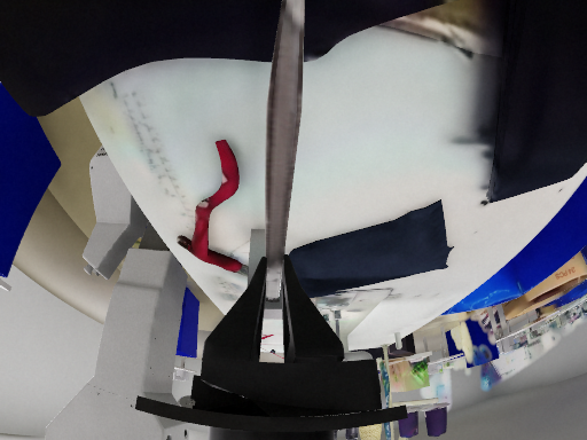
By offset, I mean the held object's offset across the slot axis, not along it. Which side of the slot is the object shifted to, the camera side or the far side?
The camera side, 2.2 mm.
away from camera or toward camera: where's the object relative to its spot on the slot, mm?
toward camera, 2.2 mm
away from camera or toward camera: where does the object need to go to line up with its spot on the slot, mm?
away from camera, 2.2 mm
